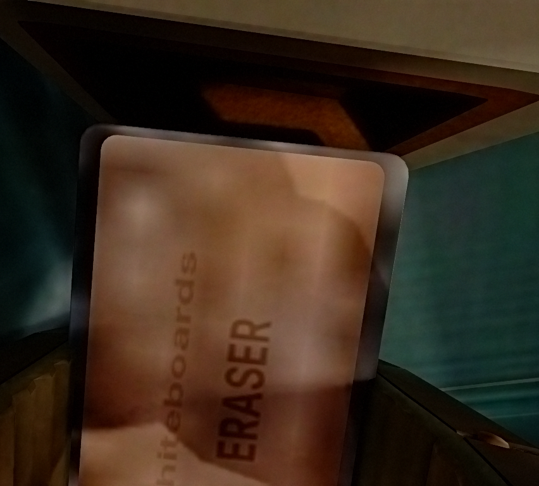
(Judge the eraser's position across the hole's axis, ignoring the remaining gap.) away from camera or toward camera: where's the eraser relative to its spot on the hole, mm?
away from camera, 6.3 mm
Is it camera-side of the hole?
No.
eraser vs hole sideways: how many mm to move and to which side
2.8 mm, right
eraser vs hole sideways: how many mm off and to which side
2.8 mm, left
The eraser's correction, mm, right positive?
2.8 mm
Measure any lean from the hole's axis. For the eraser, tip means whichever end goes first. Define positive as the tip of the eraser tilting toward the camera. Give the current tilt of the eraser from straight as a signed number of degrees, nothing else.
2
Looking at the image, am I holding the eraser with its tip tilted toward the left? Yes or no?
Yes
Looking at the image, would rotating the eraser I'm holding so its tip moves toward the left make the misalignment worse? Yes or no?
Yes
